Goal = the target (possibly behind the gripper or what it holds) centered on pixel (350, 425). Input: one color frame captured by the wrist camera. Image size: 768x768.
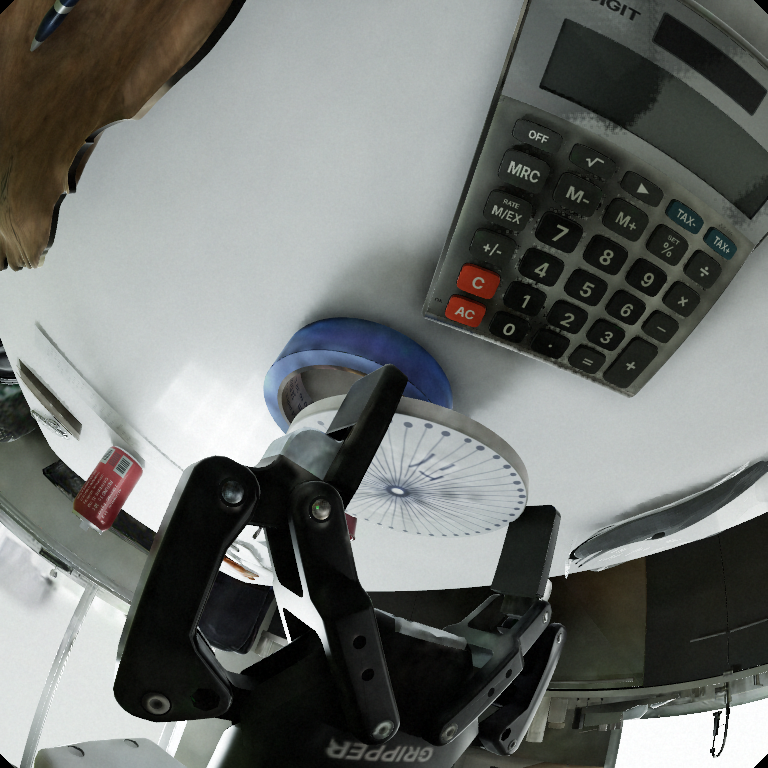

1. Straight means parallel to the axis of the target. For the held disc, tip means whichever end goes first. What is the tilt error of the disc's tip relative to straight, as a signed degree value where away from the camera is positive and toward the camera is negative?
-2°
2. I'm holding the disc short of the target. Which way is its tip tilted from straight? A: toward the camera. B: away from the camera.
A
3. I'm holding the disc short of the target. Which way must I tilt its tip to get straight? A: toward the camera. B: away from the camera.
B
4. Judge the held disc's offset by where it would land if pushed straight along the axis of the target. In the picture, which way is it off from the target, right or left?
right
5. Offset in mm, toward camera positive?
17.6 mm
